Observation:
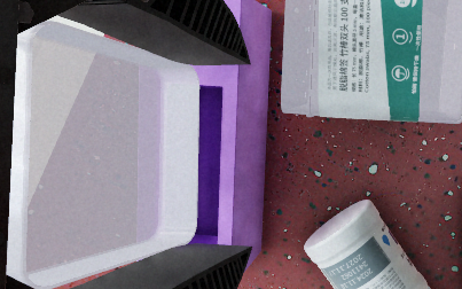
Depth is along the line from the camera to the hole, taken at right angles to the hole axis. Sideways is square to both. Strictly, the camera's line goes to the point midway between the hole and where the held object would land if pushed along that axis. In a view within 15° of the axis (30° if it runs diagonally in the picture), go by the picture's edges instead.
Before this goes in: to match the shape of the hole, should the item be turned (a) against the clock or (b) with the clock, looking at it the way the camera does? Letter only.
b
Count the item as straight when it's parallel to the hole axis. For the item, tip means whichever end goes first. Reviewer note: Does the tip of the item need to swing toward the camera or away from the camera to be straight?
The tip needs to swing 5.3° away from the camera.
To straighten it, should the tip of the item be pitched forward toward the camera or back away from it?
The tip should be pitched back away from the camera.
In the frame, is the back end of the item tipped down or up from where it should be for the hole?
up
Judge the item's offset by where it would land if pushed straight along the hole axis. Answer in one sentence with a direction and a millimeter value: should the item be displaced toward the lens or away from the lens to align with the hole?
It should be displaced 3.6 mm away from the lens.
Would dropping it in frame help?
Yes
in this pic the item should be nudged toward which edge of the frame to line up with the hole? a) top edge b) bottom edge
b
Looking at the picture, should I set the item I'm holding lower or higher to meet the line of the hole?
lower
